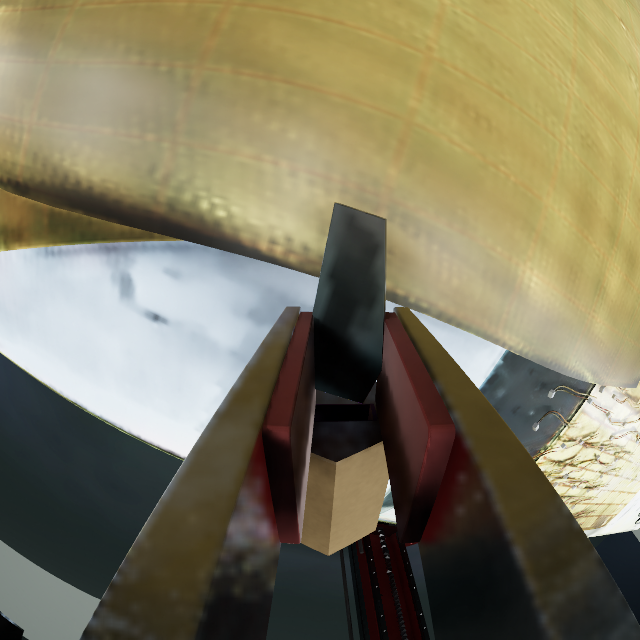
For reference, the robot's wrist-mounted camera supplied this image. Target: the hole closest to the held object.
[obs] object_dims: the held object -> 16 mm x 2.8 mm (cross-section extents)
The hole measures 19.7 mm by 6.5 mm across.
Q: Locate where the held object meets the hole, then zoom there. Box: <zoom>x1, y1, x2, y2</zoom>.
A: <zoom>180, 90, 570, 480</zoom>
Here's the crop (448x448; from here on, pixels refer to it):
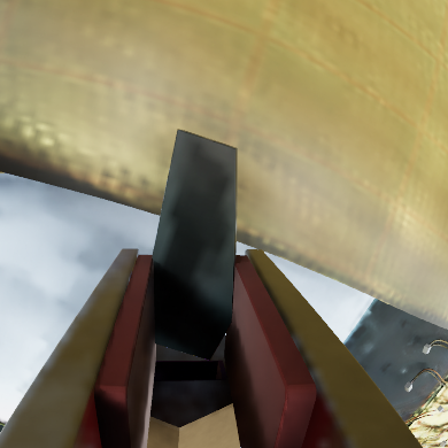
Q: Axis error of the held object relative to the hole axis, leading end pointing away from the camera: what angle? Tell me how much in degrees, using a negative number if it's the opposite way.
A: 0
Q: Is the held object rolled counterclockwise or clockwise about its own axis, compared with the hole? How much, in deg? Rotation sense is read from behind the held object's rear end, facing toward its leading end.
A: Clockwise, 17°
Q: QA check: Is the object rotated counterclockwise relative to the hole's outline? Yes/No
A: No
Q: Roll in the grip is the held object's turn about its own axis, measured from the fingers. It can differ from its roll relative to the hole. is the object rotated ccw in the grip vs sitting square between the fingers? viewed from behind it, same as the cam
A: no
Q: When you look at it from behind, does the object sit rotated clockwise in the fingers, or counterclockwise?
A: clockwise
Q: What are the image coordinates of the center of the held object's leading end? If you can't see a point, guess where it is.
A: (189, 354)
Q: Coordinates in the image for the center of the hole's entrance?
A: (174, 370)
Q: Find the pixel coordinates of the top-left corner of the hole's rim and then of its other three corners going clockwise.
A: (129, 361), (218, 361), (222, 379), (127, 379)
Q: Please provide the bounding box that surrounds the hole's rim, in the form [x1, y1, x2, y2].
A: [127, 361, 222, 379]
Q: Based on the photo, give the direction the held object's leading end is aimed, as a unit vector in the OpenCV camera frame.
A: [-0.02, 0.94, 0.35]
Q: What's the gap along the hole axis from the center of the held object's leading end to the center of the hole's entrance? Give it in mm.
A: 4.5 mm
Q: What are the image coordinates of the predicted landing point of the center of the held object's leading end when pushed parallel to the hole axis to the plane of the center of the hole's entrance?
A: (188, 371)
